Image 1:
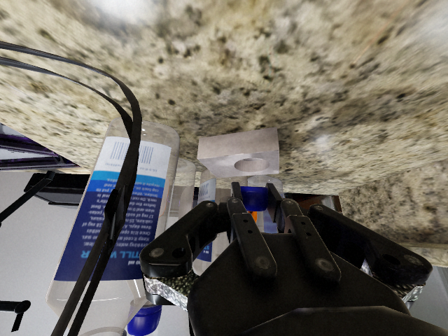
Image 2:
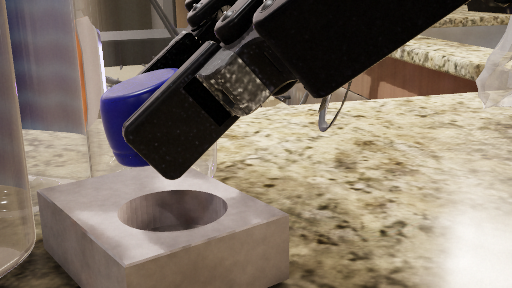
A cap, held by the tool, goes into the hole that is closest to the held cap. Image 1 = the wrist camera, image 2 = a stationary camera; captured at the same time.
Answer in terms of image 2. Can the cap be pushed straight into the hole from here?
Not yet. Tilt the cap's rear end 16.1 degrees right and 2.8 degrees away from the camera, pivoting on its leading end. Then guide it straight in.
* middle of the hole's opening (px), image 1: x=251, y=165
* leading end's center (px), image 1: x=252, y=186
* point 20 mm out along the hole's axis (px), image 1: x=252, y=184
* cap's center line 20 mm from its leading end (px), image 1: x=251, y=207
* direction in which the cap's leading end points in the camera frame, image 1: [0.04, -0.99, 0.10]
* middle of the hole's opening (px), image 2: x=173, y=208
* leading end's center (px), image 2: x=163, y=147
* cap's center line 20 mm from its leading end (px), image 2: x=142, y=89
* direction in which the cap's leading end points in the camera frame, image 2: [0.28, 0.89, 0.35]
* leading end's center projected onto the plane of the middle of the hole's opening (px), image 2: x=167, y=210
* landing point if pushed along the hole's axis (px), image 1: x=251, y=166
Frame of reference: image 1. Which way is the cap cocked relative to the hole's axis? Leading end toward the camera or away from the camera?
toward
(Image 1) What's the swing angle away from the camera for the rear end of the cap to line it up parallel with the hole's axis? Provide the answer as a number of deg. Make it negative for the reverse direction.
-16.1
